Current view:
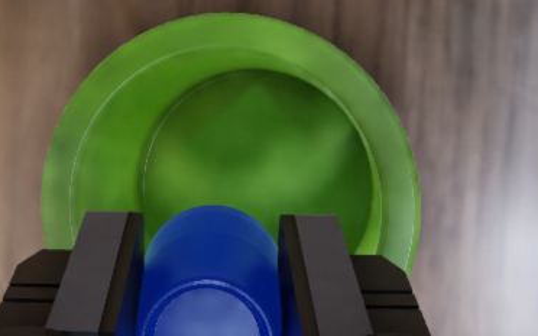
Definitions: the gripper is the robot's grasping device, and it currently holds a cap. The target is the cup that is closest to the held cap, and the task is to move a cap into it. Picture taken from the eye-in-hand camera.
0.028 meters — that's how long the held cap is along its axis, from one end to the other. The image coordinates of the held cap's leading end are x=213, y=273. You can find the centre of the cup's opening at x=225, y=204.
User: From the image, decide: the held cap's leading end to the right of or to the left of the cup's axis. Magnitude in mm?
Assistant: left, 1 mm

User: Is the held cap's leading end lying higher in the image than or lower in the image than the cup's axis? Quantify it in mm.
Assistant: lower, 9 mm

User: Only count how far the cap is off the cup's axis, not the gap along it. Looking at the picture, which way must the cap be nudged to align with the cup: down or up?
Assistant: Up

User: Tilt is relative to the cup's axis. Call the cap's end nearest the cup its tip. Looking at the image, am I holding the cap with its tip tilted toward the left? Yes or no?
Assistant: Yes

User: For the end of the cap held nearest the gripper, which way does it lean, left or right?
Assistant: right

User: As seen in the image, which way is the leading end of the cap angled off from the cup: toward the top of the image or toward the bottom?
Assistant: top

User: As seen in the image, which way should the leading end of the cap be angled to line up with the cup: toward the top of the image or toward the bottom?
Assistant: bottom
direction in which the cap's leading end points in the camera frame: [0.05, -0.07, 1.00]

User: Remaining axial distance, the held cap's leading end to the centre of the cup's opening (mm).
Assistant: Hard to tell when looking along the axis: roughly 0 to 9 mm. A side view would help.
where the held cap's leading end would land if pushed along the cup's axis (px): x=216, y=270
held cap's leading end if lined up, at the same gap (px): x=222, y=206
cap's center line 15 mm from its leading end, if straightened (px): x=194, y=290
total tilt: 11 degrees
